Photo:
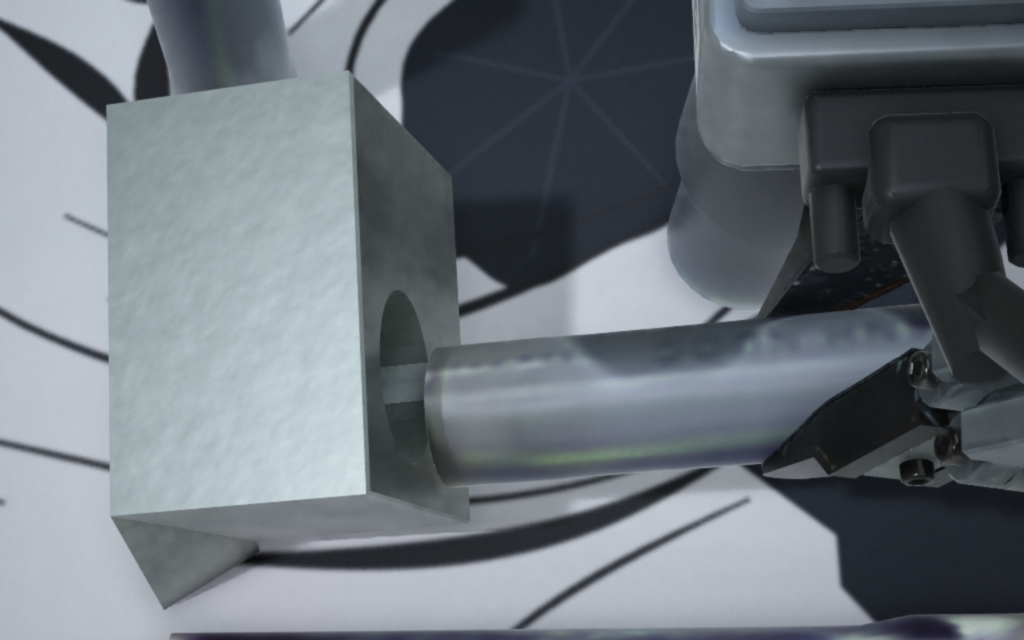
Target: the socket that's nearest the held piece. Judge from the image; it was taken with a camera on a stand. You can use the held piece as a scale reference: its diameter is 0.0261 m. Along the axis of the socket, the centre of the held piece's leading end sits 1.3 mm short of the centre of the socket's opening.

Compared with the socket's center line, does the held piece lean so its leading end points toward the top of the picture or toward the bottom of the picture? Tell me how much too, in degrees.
Up, 1°

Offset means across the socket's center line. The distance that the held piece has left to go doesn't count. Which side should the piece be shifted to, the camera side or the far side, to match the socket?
The camera side, 17.4 mm.

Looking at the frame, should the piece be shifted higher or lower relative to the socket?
Higher

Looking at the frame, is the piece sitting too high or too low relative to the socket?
Too low

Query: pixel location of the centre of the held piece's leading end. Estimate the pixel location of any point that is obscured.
(443, 417)

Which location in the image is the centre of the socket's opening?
(406, 377)

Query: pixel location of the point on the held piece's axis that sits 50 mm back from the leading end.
(711, 394)

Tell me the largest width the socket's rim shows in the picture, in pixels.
175 px

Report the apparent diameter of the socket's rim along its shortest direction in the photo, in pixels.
49 px

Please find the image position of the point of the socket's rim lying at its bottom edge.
(415, 464)

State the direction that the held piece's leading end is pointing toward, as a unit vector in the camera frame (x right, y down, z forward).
[-0.97, 0.09, 0.21]

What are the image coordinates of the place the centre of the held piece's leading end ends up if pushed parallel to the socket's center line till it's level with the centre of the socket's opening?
(436, 417)
